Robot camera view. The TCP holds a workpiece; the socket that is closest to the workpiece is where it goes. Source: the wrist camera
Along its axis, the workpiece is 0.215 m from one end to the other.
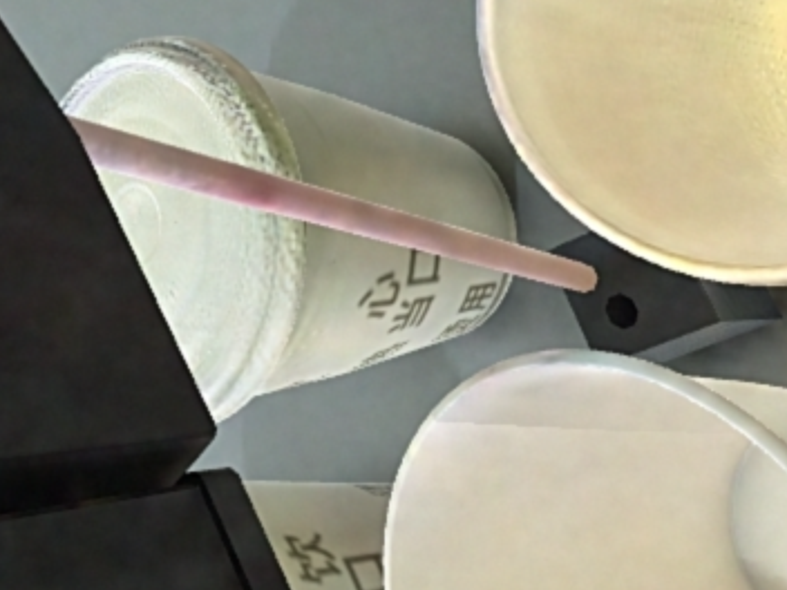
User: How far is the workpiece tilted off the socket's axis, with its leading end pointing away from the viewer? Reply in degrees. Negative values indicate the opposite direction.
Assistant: +6
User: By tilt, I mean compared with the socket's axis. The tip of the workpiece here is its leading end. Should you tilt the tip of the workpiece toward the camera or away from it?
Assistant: toward
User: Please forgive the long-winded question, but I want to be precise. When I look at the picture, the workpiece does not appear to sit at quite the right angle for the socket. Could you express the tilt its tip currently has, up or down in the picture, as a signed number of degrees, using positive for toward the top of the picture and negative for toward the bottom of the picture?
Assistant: -7°
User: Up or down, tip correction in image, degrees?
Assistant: Up 7°
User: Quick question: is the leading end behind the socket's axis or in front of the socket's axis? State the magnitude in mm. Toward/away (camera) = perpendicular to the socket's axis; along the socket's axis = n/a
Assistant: 1 mm behind
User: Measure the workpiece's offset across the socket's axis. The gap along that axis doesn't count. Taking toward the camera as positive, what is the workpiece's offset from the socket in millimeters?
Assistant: -1 mm
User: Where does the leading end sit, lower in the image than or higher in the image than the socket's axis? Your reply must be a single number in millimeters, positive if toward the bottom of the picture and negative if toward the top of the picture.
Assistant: -7
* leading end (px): (584, 278)
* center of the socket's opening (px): (621, 311)
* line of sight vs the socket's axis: 29°
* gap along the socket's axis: 10 mm
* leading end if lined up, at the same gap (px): (595, 312)
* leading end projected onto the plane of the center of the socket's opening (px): (610, 277)
